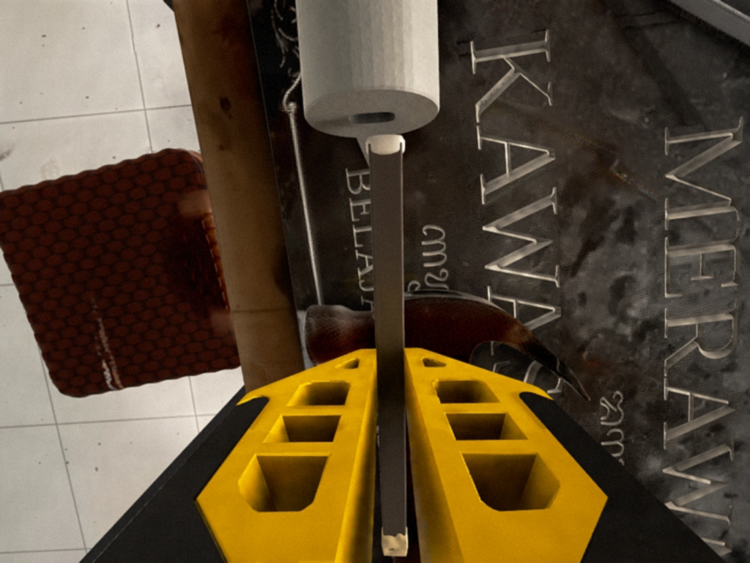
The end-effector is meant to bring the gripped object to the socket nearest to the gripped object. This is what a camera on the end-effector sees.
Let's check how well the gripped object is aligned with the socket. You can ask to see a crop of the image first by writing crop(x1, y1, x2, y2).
crop(310, 60, 510, 260)
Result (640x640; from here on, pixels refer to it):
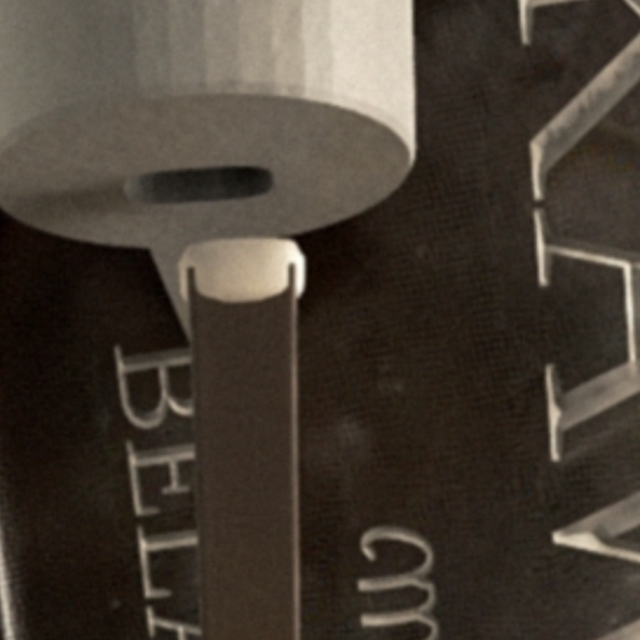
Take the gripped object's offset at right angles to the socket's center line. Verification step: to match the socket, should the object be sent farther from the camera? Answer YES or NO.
YES
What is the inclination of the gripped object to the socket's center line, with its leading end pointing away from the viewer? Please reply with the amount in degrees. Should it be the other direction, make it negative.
-6
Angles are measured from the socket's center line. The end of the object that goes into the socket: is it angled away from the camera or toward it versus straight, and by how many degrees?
Toward the camera, 6°
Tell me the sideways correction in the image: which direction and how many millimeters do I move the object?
Left, 3 mm
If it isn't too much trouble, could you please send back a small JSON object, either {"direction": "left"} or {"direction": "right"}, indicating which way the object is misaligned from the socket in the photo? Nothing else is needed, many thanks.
{"direction": "right"}
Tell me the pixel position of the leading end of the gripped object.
(240, 241)
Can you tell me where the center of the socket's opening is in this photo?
(199, 185)
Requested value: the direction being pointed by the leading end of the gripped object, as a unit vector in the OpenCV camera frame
[-0.03, -0.97, -0.24]
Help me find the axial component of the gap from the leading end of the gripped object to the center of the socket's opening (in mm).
5
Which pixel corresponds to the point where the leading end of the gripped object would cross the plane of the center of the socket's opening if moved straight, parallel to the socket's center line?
(237, 175)
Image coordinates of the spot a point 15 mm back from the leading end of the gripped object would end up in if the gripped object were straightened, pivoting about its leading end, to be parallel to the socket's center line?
(249, 445)
